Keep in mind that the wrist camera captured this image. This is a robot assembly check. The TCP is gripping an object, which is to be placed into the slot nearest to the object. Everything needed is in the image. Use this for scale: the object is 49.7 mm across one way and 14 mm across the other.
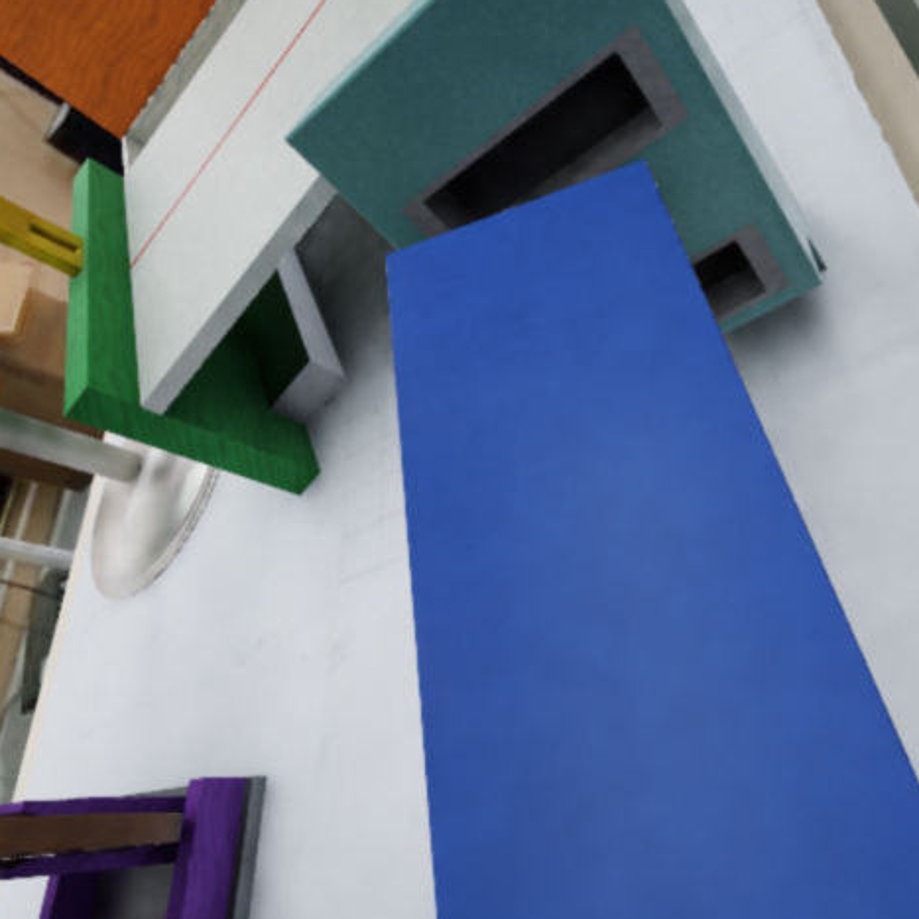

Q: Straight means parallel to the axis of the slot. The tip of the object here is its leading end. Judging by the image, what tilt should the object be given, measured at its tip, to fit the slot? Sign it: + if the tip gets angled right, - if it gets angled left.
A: 15°
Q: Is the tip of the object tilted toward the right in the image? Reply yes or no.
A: no
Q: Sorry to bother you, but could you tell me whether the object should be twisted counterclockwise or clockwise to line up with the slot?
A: Counterclockwise
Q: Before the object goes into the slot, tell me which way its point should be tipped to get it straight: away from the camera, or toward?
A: Away
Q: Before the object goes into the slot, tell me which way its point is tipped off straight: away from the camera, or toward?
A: Toward
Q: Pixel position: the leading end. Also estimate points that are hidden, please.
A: [525, 236]
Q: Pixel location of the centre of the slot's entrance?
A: [537, 165]
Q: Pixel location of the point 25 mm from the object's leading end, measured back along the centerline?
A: [548, 331]
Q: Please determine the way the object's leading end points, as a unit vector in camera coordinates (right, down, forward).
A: [-0.21, -0.81, 0.55]
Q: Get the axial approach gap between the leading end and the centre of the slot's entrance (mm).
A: 28.7
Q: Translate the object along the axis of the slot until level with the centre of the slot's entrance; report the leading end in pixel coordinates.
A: [536, 166]
